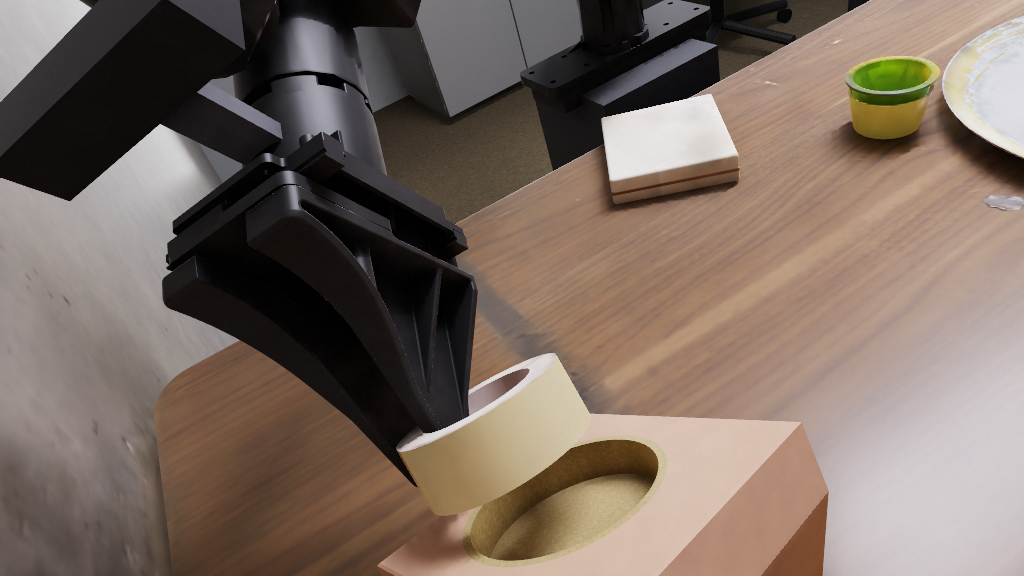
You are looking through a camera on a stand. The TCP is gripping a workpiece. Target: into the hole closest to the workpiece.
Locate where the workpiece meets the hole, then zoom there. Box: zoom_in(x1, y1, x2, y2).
zoom_in(280, 156, 700, 576)
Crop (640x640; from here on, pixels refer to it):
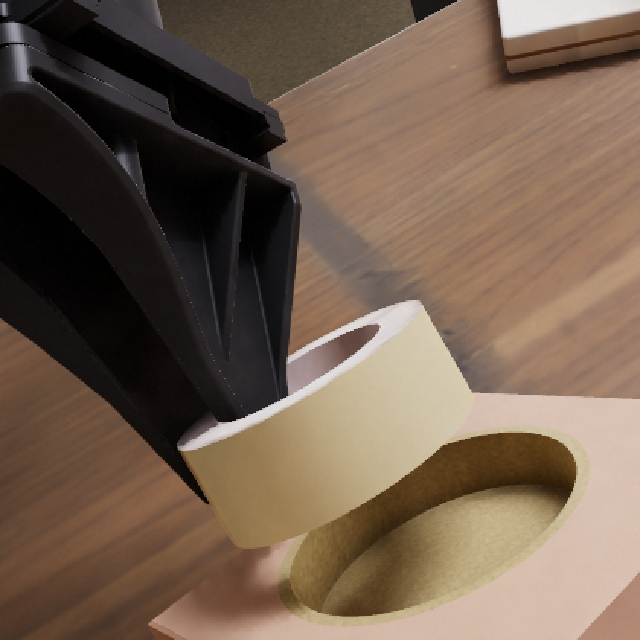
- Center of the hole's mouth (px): (430, 514)
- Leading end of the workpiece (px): (352, 462)
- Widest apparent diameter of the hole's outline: 311 px
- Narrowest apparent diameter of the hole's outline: 138 px
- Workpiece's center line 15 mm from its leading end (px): (322, 410)
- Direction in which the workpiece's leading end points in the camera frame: [0.49, 0.87, 0.04]
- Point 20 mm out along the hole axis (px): (397, 441)
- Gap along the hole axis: 14.6 mm
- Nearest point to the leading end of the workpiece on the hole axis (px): (406, 461)
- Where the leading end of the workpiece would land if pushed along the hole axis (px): (375, 512)
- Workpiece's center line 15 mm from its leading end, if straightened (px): (327, 409)

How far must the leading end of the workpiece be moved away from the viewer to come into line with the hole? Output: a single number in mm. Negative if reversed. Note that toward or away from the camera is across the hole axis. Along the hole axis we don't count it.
-14.8

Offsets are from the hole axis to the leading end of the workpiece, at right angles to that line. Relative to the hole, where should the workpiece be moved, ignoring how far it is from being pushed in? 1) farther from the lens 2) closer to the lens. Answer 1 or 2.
2

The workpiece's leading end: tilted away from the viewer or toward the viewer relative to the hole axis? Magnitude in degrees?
6° toward

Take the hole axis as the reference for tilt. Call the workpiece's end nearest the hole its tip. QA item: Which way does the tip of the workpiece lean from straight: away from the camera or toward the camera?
The tip leans 6° toward the camera.

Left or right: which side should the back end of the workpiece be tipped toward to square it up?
Right

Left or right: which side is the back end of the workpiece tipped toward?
Left
